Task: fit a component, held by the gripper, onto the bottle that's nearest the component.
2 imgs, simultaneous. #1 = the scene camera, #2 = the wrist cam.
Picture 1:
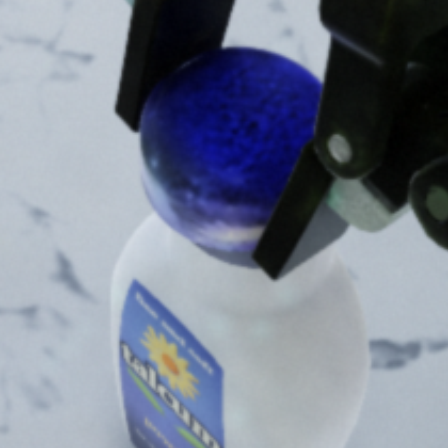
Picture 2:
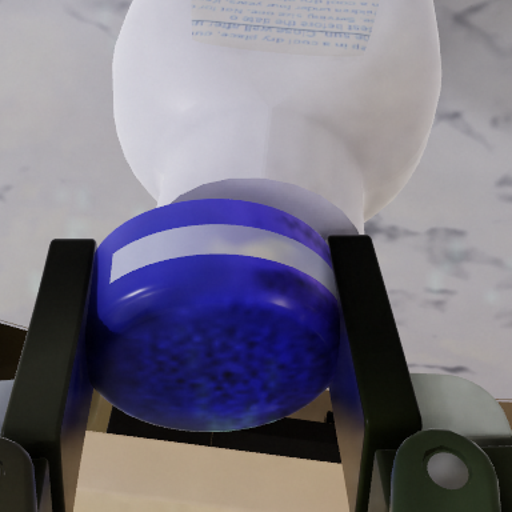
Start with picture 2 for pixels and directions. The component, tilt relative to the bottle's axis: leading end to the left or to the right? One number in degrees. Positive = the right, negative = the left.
-7
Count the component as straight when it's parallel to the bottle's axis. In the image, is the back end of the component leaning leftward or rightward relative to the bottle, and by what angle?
Rightward, 7°
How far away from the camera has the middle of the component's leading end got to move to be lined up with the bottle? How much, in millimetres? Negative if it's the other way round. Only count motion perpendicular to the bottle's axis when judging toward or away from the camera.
-0.9
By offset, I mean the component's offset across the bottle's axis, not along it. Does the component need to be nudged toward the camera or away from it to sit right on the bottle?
Toward it
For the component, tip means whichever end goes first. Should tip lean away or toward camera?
away
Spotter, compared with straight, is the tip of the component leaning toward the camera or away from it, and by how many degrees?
Toward the camera, 5°
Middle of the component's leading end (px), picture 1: (235, 167)
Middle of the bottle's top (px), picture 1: (257, 197)
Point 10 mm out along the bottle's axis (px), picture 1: (262, 166)
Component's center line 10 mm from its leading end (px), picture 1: (239, 140)
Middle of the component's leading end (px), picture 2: (212, 278)
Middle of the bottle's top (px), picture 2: (255, 261)
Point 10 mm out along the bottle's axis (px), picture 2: (251, 310)
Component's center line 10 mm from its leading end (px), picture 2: (213, 334)
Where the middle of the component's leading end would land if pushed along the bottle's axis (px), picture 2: (215, 260)
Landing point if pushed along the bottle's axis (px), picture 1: (234, 179)
